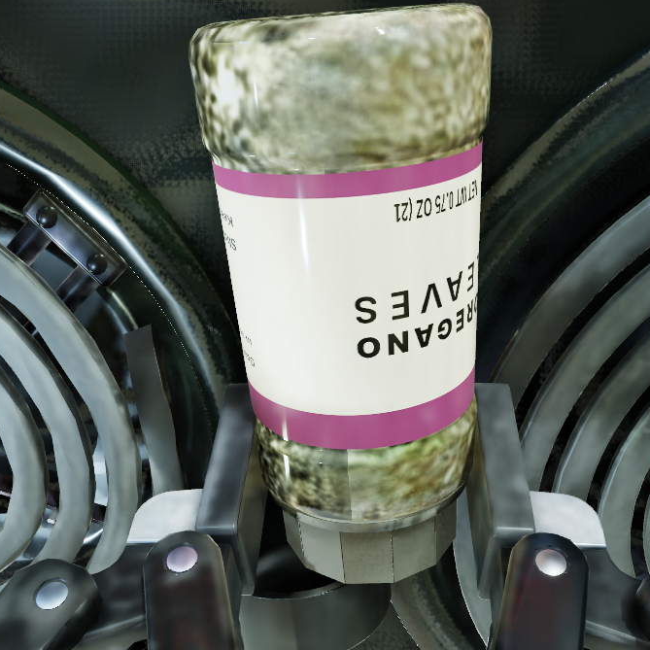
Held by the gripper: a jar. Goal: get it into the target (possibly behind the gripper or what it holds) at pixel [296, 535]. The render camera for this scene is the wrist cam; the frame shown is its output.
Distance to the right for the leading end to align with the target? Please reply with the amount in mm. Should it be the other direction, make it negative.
-17
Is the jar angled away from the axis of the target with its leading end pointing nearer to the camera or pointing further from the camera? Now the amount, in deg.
4 degrees further
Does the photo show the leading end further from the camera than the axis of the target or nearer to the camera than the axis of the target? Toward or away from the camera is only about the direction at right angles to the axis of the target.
nearer
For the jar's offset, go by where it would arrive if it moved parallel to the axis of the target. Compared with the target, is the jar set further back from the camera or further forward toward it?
Further forward
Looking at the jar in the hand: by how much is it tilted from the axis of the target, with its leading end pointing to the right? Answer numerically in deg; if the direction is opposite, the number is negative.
0
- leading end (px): [371, 524]
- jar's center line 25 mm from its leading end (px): [365, 430]
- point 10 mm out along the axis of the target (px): [292, 500]
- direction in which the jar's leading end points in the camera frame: [0.07, 0.84, 0.53]
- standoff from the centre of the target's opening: 6 mm
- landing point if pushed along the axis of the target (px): [372, 546]
